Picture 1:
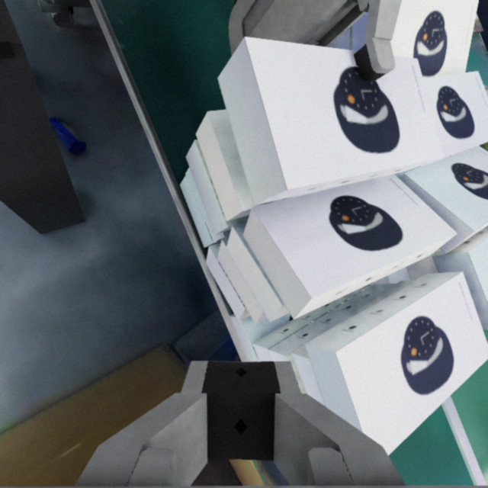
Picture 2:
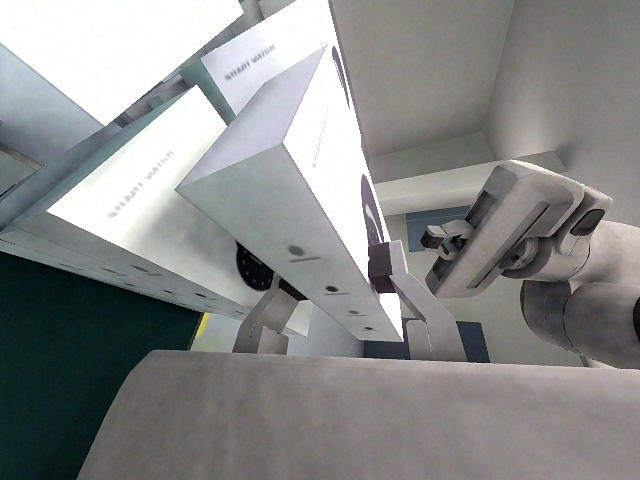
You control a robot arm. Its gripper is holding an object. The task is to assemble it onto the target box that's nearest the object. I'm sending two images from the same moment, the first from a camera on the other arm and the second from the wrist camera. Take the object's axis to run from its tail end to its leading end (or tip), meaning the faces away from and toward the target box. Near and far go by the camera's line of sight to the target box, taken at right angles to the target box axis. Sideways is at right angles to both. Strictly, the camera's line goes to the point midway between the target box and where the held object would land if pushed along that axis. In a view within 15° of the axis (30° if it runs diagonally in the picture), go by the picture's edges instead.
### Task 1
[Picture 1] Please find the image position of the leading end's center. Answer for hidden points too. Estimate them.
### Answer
(327, 134)

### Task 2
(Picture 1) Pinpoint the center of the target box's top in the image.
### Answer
(306, 145)

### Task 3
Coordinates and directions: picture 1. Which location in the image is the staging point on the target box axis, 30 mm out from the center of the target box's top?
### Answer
(330, 127)

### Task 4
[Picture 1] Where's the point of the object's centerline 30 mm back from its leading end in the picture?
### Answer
(361, 113)

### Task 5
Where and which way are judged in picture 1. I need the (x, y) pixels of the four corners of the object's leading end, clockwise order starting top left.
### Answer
(217, 78), (378, 84), (402, 172), (253, 205)

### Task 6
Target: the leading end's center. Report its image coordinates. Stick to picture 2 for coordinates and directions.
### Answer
(323, 243)

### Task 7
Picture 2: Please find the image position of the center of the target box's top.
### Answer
(267, 246)

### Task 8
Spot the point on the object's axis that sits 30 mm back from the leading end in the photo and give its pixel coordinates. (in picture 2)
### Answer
(369, 235)

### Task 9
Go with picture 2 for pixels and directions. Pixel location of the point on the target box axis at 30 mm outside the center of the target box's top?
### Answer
(308, 243)

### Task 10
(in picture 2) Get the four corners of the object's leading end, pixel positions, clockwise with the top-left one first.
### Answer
(264, 82), (360, 256), (358, 339), (173, 190)

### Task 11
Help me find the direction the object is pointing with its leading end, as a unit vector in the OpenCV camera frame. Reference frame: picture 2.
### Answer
[-0.90, 0.16, 0.41]

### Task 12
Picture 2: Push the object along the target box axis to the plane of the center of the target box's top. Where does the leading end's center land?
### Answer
(278, 247)

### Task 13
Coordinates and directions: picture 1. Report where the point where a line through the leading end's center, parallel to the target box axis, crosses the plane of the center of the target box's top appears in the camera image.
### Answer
(300, 154)

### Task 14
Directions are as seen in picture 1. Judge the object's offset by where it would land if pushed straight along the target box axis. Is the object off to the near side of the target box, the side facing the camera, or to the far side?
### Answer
near

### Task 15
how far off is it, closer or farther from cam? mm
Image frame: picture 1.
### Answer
closer, 12 mm

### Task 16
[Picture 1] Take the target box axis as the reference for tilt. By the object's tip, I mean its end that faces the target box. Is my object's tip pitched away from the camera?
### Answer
No.

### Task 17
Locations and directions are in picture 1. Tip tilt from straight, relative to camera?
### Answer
2° toward the camera.

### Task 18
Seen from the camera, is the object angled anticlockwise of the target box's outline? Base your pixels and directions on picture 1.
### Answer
No

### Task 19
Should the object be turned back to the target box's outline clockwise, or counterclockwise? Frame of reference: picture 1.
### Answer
counterclockwise

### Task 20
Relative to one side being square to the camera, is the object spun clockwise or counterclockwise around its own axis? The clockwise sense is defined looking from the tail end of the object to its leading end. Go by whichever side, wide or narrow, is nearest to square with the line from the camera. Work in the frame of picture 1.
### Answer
Clockwise
